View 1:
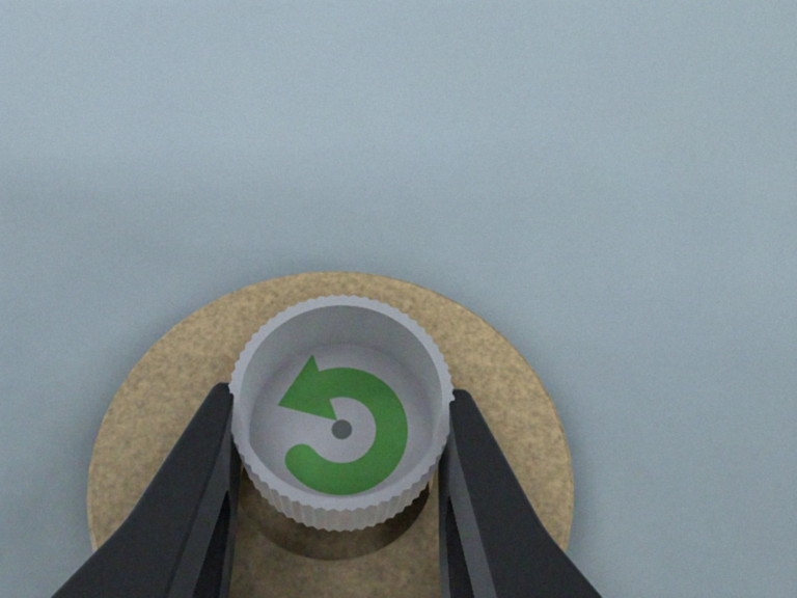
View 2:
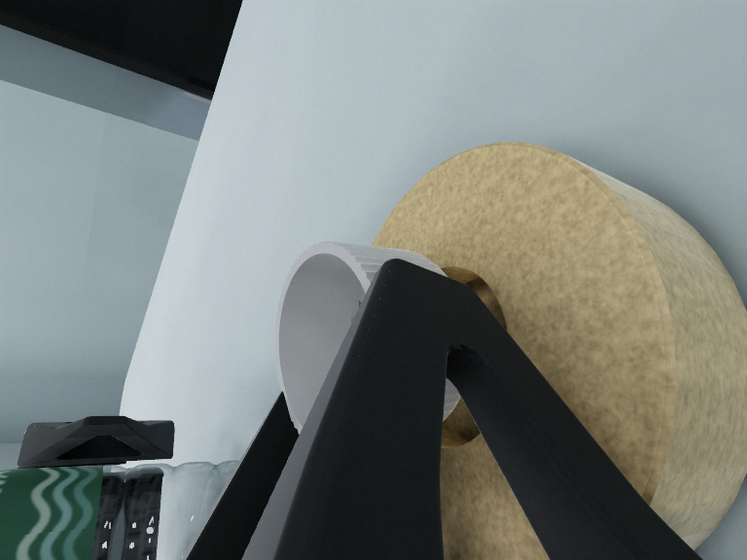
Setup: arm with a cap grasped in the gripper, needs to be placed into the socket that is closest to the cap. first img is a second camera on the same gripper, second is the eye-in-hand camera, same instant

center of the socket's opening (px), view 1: (334, 462)
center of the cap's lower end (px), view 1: (341, 432)
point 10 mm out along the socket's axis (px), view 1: (333, 434)
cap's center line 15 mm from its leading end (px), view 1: (341, 401)
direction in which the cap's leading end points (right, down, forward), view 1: [-0.05, 0.42, 0.91]
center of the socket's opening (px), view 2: (440, 353)
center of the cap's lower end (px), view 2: (405, 340)
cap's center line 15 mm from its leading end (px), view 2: (330, 345)
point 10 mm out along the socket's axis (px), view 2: (394, 348)
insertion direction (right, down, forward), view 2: [0.85, 0.17, 0.50]
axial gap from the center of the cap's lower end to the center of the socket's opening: 8.2 mm
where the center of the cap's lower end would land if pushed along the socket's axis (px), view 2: (441, 344)
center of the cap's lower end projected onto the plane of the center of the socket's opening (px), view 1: (341, 456)
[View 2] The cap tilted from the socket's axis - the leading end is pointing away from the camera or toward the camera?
away
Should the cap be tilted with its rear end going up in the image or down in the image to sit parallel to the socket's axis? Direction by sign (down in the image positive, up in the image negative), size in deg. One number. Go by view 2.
-8
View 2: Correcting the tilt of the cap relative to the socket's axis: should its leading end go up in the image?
no
